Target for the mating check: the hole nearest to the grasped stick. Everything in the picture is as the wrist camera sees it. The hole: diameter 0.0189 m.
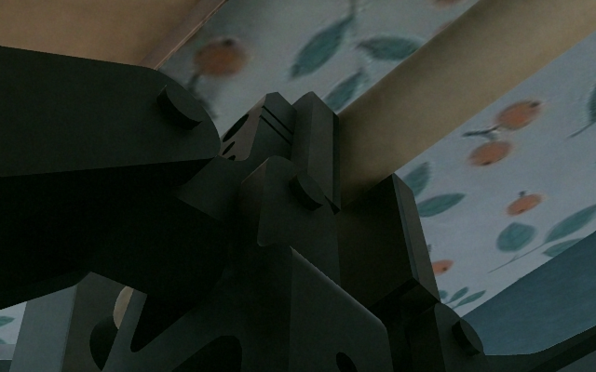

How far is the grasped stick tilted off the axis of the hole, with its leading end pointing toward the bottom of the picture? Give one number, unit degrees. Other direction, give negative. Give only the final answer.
-1
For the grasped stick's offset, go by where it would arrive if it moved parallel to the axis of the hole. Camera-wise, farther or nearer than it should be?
Nearer
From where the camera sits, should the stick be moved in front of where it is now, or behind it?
behind
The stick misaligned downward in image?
No
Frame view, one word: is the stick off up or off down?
up
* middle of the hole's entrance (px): [122, 348]
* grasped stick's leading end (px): [131, 319]
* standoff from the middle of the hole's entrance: 12.8 mm
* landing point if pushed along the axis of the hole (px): [103, 341]
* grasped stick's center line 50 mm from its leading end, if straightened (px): [263, 213]
